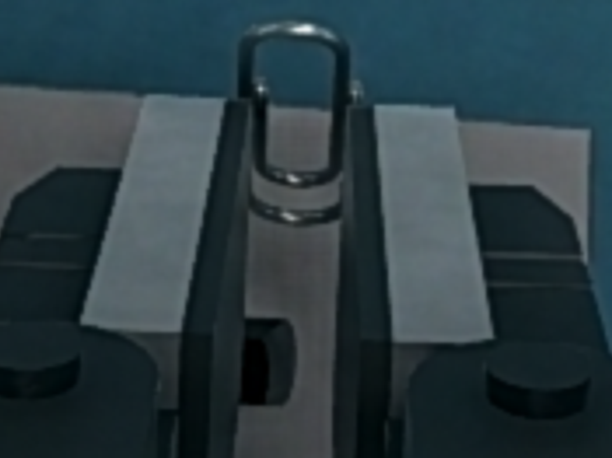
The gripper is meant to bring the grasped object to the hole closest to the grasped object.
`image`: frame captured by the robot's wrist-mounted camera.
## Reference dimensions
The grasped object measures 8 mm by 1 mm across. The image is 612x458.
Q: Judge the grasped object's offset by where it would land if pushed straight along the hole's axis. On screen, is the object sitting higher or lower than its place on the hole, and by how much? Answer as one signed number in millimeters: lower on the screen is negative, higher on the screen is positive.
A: +9 mm

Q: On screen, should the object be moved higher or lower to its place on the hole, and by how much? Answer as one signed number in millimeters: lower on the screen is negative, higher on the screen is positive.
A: -9 mm

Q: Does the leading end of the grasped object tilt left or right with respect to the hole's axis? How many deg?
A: right, 6°

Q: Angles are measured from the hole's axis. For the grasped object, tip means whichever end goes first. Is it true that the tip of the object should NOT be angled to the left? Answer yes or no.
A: no

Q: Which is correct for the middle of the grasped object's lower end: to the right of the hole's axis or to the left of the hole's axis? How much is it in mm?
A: right, 6 mm

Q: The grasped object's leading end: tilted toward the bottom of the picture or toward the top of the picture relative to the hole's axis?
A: down

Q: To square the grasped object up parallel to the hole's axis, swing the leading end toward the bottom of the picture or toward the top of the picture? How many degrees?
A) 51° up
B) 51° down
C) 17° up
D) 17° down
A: C

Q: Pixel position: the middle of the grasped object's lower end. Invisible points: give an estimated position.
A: (295, 221)

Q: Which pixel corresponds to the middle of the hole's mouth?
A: (203, 357)

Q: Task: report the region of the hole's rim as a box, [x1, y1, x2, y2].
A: [107, 308, 298, 407]

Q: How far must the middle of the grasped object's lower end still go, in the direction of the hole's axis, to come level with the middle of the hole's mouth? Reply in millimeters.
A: Can't tell exactly from nearly end-on: roughly 0 to 11 mm. A look from the side would settle it.

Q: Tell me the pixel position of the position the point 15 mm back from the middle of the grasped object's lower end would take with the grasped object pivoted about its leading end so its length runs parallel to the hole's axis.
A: (324, 191)

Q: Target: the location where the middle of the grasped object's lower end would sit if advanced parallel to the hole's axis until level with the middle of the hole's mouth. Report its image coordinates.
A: (289, 226)
